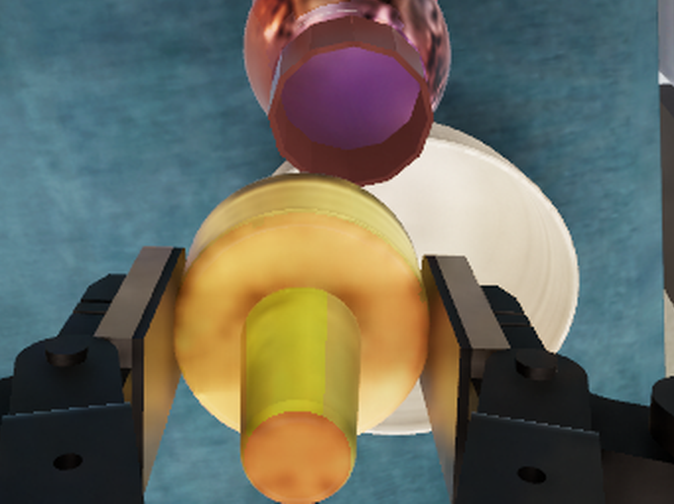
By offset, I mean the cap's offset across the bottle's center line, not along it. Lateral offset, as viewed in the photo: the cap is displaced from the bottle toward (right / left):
Left
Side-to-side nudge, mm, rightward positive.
10 mm
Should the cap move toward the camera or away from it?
toward
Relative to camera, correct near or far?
Near
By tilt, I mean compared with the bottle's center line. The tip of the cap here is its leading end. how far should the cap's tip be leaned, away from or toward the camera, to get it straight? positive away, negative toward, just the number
-9°
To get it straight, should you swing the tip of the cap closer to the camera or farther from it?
closer
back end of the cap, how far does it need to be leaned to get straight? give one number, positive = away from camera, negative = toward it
+9°
